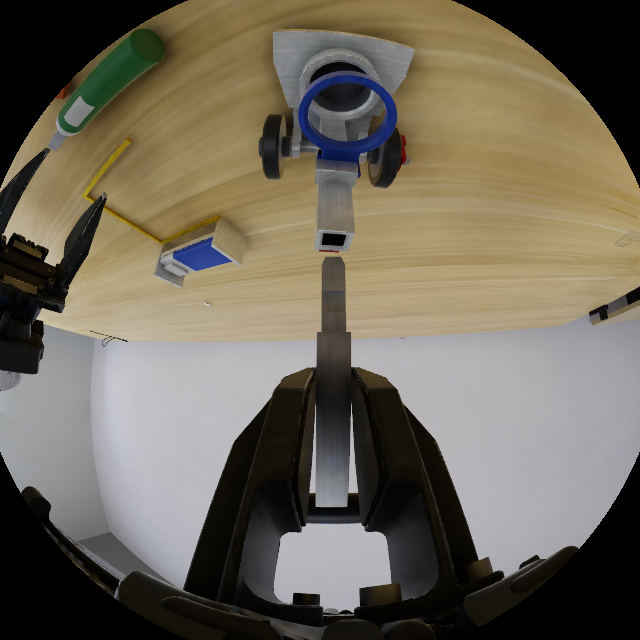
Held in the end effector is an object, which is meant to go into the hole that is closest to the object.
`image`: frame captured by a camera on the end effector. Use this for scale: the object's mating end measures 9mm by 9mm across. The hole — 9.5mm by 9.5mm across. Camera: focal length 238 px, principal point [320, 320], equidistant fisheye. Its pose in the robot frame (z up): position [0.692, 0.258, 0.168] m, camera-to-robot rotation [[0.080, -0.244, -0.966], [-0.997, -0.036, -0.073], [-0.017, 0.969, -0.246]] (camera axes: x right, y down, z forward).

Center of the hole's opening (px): [333, 241]
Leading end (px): [333, 259]
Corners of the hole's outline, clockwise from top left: [322, 233], [348, 235], [343, 248], [320, 247]
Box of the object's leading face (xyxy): [323, 255, 342, 263]
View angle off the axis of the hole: 57°
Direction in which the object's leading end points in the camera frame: [0.01, -0.98, 0.20]
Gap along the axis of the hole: 7.6 mm
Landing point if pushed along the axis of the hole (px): [332, 243]
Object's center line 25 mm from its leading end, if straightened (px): [333, 319]
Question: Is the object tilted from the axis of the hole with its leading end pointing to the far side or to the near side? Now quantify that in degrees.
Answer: 3° to the near side
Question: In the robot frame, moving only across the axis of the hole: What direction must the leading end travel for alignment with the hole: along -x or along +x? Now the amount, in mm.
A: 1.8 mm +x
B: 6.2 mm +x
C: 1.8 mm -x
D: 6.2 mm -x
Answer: A
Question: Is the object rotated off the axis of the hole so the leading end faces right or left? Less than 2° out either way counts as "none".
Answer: none
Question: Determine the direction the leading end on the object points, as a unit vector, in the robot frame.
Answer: [0.05, 0.01, -1.00]
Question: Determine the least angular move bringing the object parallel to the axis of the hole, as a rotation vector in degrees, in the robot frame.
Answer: [-1, 3, 0]
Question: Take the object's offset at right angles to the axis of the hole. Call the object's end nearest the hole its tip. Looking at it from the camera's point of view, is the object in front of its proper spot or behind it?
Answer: behind
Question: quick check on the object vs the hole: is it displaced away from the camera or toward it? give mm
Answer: away from the camera, 1.8 mm
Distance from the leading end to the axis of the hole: 1.8 mm
